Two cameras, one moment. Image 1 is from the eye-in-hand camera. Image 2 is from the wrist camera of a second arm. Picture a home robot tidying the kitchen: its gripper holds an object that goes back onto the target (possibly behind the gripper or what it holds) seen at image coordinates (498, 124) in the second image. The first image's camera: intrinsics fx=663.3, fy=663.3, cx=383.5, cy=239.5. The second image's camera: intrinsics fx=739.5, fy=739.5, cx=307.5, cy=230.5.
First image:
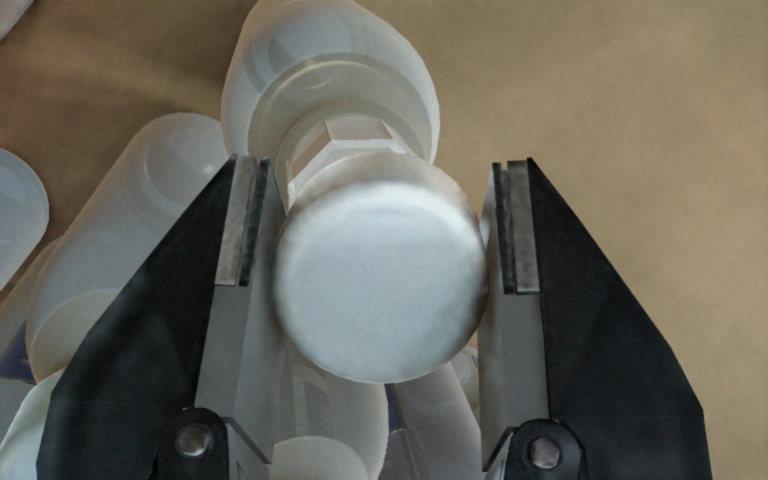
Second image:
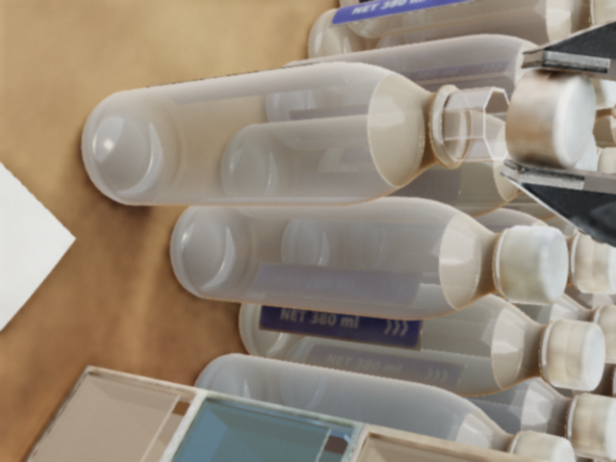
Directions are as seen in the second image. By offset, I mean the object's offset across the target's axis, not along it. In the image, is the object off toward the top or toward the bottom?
Top

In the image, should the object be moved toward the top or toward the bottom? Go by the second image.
Bottom

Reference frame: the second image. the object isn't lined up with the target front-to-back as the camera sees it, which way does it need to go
forward, toward the camera

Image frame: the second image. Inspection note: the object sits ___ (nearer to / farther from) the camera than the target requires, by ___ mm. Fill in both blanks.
Farther from, 3.3 mm

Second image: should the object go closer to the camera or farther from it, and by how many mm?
closer to the camera, 3.3 mm

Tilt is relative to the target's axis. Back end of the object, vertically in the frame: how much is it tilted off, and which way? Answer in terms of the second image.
11°, down

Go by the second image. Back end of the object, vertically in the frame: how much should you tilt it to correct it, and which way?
11°, up

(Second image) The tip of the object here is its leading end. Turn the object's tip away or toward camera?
toward

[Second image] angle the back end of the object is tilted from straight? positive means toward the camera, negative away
+4°
